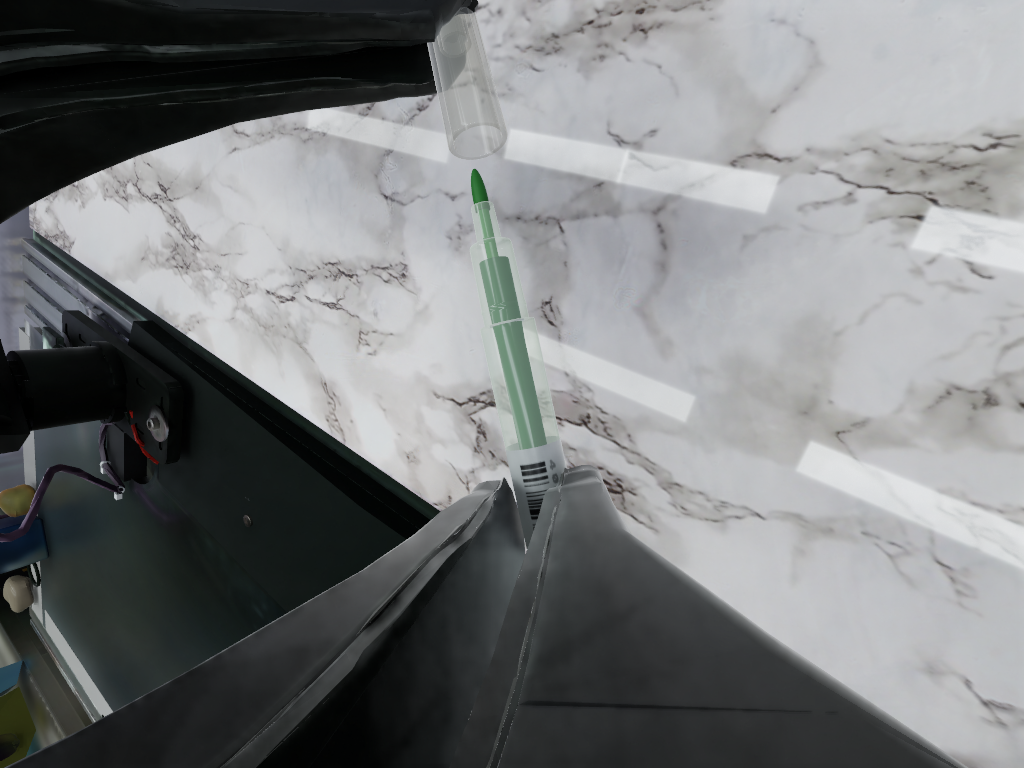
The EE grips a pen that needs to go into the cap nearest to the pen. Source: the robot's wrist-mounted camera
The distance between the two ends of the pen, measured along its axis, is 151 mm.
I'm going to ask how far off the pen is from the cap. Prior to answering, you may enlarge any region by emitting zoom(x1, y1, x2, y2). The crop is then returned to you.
zoom(380, 100, 600, 320)
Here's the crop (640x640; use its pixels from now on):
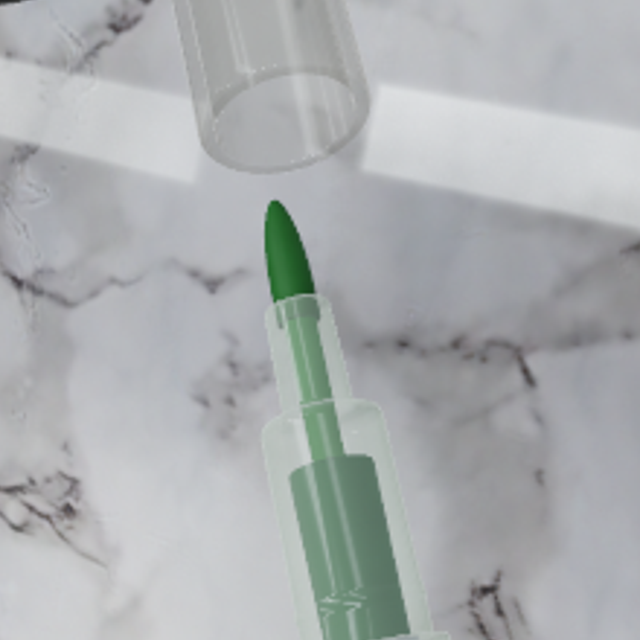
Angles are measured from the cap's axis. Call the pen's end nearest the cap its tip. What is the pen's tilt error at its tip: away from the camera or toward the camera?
The tip is off by 9° toward the camera.
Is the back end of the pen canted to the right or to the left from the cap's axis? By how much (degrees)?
left, 1°
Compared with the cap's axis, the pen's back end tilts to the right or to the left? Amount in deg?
left, 1°
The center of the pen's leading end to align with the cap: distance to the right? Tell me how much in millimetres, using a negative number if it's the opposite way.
+1.8
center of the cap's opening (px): [285, 122]
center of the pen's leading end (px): [273, 199]
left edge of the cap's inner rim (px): [216, 140]
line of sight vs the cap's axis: 58°
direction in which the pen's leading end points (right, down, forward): [-0.21, -0.98, -0.04]
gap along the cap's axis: 4.6 mm
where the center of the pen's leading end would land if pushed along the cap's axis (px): [256, 129]
